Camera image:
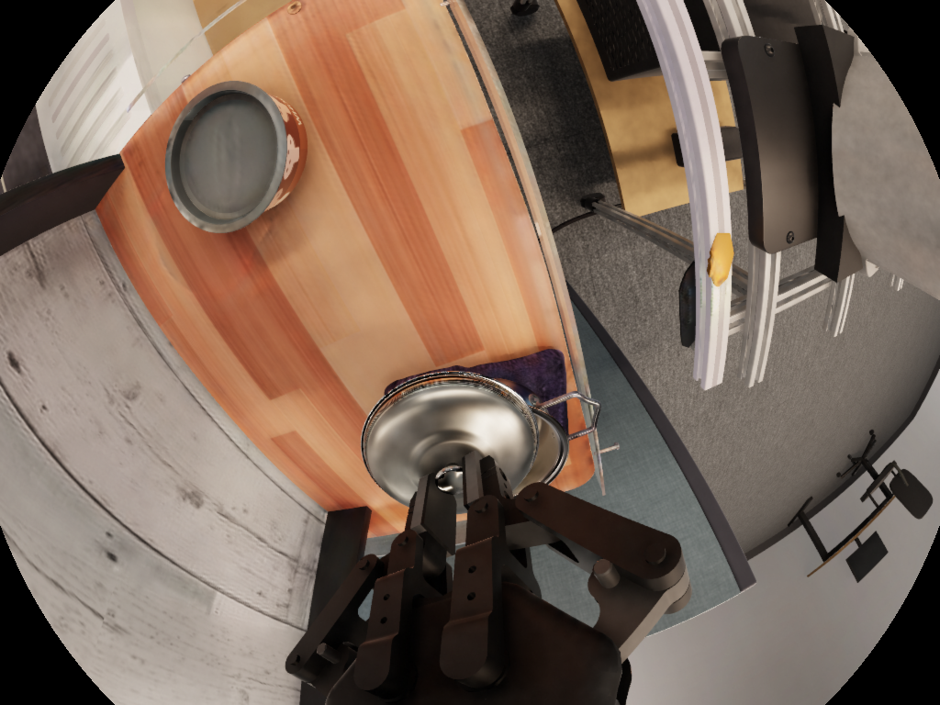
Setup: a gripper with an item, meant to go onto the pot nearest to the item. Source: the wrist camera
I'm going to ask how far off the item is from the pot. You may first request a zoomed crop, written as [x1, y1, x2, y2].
[140, 210, 600, 670]
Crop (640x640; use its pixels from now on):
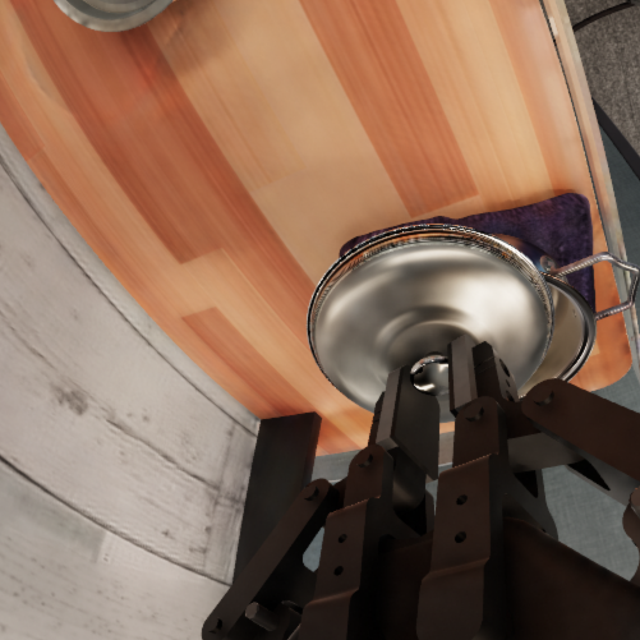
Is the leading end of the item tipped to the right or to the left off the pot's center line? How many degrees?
3° left
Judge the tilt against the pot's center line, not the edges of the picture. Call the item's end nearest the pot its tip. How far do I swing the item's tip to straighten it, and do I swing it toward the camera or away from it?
11°, toward the camera
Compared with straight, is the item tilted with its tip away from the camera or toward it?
It's tilted with its tip away from the camera.
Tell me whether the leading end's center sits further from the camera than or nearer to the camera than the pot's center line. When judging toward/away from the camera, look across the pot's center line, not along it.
nearer
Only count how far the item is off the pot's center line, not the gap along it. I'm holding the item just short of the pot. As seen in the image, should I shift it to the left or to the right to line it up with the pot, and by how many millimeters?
To the right, 17.7 mm
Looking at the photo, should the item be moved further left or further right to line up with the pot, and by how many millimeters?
Further right, 17.7 mm
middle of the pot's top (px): (479, 351)
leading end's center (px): (432, 336)
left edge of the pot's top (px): (365, 359)
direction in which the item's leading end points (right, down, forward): [-0.10, -0.37, 0.92]
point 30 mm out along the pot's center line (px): (487, 412)
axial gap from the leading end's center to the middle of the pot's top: 10.9 mm
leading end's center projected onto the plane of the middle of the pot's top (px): (431, 315)
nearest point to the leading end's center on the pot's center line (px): (482, 372)
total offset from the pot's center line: 30.5 mm
